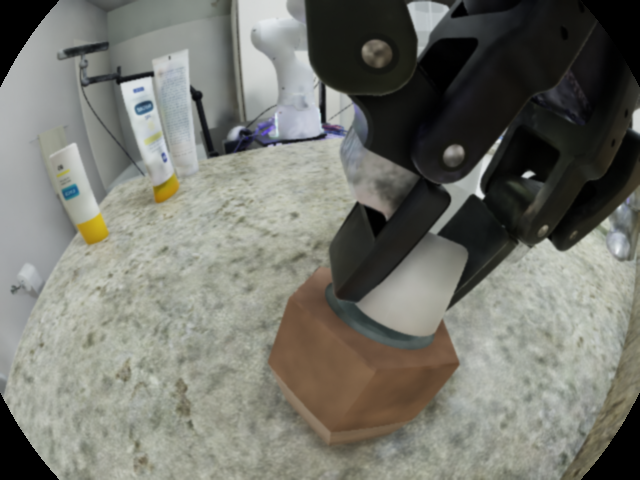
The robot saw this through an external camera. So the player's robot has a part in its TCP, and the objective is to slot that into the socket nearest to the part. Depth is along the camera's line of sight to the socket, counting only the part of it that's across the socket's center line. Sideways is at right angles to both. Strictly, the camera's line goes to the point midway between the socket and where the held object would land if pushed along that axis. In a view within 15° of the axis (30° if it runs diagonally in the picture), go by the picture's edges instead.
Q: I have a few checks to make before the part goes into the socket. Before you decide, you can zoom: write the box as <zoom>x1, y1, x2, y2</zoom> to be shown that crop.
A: <zoom>290, 230, 480, 420</zoom>
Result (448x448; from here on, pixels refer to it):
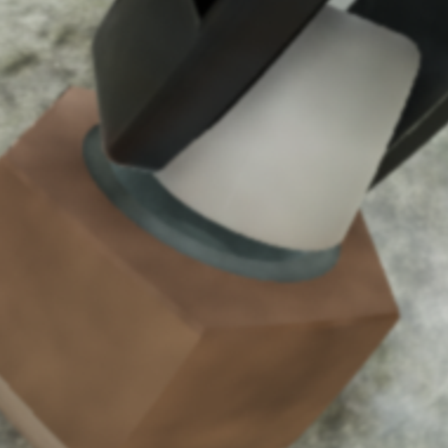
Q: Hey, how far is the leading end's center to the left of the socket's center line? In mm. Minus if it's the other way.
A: -3.7
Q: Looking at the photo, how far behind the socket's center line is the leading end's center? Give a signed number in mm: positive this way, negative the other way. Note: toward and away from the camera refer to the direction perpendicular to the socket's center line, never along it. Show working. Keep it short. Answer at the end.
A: Leading end at (247, 192), socket at (216, 188)
Gap along the axis ≈ 2.8 mm
Pushed straight in, it lands at (237, 210)
Its miss has a component of 10.7 px toward the viewer
Scale that way ≈ 3.27 px/mm
Offset = 10.7 / 3.27 = 3.3 mm
Answer: -3.3
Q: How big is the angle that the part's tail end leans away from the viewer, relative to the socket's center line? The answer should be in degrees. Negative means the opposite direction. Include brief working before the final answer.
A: If it were straight, the part would be seen about 67° from end-on
It's seen about 71° from end-on
Its tail end leans 71 - 67 = 4° away from the viewer, so its leading end points toward the viewer
Answer: 4
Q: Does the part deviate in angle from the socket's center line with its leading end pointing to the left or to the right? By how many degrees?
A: 3° right
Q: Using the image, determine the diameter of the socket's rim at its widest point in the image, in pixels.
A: 227
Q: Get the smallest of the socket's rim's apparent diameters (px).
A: 96
